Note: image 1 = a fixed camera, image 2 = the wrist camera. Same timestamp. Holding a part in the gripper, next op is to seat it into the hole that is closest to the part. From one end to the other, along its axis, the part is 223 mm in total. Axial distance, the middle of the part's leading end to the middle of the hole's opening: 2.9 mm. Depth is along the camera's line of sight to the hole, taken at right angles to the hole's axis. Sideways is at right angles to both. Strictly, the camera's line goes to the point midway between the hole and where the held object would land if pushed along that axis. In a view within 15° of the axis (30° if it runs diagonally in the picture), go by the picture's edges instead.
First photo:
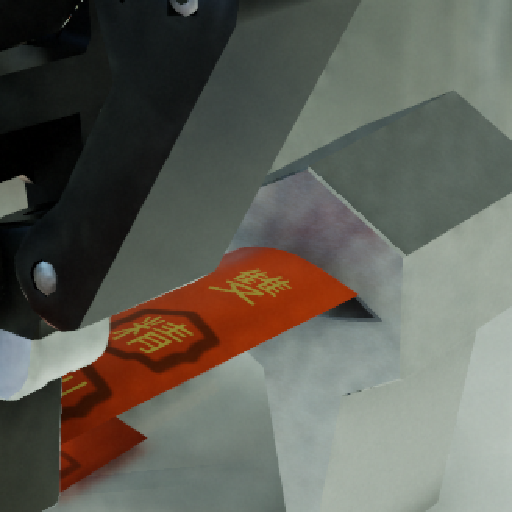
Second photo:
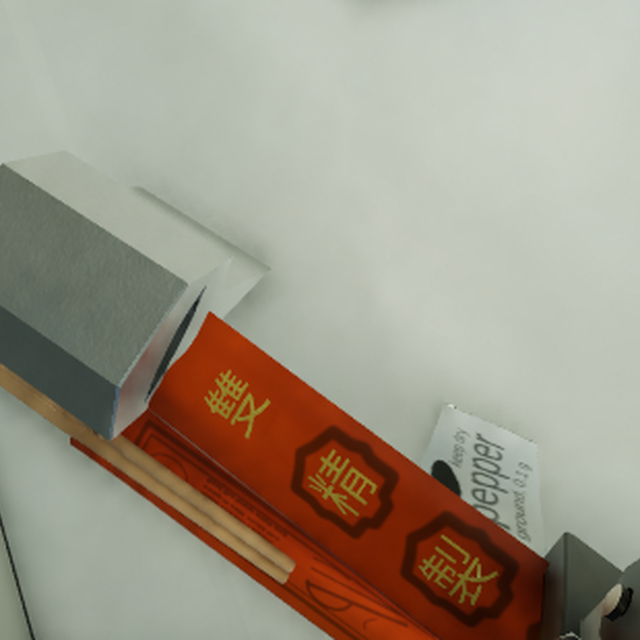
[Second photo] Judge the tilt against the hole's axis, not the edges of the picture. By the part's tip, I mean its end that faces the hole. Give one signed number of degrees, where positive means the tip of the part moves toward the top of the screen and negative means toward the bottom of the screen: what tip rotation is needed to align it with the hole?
-3.5
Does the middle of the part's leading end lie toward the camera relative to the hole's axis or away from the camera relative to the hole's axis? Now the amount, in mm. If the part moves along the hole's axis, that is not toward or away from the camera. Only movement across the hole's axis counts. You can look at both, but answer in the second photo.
toward, 5.2 mm
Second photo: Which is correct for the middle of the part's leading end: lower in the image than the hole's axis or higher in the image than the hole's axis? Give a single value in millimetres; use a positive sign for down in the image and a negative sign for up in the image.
2.2
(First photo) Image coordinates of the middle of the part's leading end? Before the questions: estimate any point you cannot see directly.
x=300, y=268
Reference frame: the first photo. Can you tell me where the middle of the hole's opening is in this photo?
x=305, y=290
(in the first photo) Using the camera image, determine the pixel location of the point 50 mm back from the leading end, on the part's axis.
x=110, y=359
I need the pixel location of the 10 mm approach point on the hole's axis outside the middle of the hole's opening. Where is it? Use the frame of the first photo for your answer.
x=272, y=309
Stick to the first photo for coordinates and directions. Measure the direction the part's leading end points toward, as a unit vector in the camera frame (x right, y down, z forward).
[0.66, -0.30, 0.69]
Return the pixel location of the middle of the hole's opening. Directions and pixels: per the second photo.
x=174, y=345
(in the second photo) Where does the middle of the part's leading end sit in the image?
x=175, y=358
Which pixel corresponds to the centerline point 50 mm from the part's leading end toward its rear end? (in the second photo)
x=371, y=509
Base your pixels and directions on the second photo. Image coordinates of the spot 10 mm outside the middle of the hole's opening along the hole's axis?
x=211, y=370
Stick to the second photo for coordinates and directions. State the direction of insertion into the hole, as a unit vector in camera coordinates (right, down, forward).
[-0.84, -0.49, 0.22]
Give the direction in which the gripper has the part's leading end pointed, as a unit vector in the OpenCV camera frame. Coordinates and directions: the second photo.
[-0.81, -0.54, 0.23]
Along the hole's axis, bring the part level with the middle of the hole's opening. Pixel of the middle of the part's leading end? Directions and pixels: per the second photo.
x=164, y=351
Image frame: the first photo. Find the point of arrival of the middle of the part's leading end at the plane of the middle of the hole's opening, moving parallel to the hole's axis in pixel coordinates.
x=309, y=263
